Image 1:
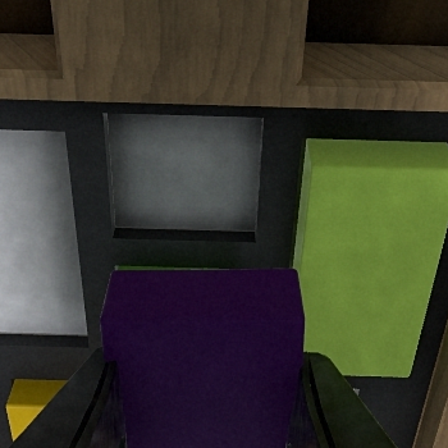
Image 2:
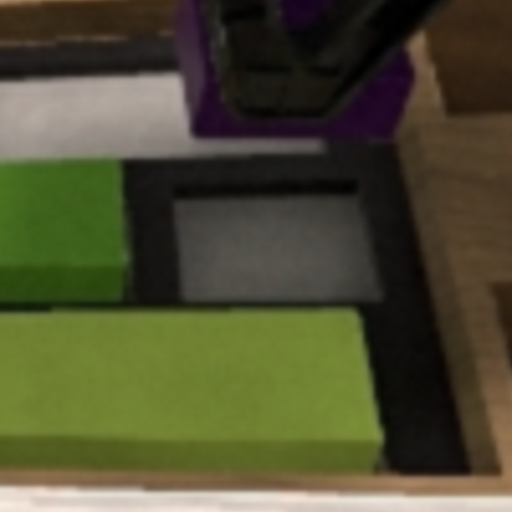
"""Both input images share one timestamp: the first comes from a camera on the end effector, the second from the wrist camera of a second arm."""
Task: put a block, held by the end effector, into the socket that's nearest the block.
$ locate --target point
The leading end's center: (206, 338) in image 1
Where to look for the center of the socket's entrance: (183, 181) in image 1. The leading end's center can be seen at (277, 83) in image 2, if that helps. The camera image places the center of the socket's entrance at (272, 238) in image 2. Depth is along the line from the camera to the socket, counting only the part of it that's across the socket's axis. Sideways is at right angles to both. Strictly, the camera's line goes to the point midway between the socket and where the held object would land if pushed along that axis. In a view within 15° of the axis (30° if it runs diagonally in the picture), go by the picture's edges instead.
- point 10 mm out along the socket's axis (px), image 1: (180, 212)
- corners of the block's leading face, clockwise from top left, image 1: (110, 267), (297, 266), (292, 401), (125, 403)
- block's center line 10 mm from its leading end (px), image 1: (204, 388)
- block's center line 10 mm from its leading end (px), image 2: (295, 24)
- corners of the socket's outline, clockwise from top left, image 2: (171, 183), (360, 178), (385, 300), (182, 302)
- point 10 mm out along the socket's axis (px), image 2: (282, 191)
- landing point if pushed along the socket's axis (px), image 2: (244, 262)
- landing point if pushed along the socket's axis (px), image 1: (212, 202)
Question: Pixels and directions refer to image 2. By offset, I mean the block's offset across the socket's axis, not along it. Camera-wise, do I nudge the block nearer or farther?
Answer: farther
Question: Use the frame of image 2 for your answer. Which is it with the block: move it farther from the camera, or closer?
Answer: Move it farther from the camera, 6.6 mm.
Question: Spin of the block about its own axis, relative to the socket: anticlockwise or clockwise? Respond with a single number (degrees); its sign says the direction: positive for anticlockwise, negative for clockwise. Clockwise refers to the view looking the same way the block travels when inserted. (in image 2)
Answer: 2
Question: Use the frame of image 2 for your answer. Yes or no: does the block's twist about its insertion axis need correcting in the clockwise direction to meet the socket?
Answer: Yes
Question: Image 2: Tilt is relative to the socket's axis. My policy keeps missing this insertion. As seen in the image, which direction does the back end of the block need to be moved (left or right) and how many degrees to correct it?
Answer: Left, 5 degrees
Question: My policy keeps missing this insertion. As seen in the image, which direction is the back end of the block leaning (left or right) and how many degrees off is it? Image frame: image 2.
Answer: Right, 5 degrees
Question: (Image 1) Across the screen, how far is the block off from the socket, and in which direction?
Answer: 6.0 mm to the right
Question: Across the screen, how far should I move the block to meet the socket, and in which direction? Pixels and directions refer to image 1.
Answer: 6.0 mm to the left
